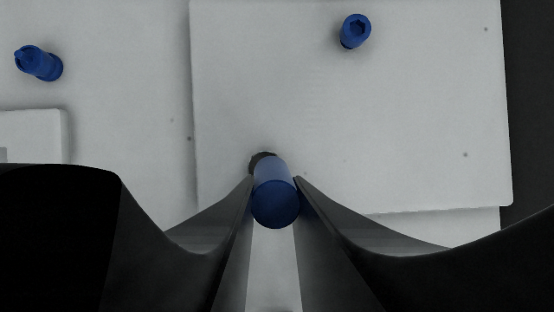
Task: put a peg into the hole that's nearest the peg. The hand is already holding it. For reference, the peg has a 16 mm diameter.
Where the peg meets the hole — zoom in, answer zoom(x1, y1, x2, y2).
zoom(230, 120, 330, 220)
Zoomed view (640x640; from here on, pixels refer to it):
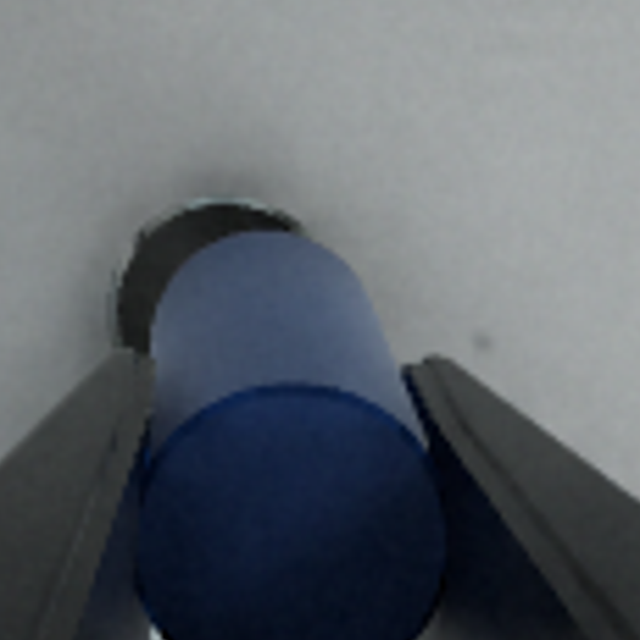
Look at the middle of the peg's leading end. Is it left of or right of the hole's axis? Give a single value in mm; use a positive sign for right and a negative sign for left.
3
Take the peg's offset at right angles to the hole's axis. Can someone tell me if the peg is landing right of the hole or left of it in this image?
It's landing right of it.
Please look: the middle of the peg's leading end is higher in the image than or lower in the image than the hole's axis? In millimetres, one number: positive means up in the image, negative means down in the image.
-2
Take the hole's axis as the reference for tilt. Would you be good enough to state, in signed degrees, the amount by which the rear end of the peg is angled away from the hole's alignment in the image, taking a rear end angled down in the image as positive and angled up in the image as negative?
+10°
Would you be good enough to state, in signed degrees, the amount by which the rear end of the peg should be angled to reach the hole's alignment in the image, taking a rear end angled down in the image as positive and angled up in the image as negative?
-10°
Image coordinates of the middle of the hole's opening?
x=223, y=311
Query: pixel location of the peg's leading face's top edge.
x=265, y=228
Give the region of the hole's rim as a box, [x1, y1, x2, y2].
[109, 199, 337, 425]
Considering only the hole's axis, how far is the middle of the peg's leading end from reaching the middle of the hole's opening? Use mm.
Can't tell exactly from nearly end-on: probably 0 to 16 mm. A look from the side would help.
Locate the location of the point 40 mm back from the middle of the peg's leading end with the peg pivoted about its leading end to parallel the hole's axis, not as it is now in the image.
x=280, y=359
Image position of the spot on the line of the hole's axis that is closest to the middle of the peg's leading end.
x=223, y=312
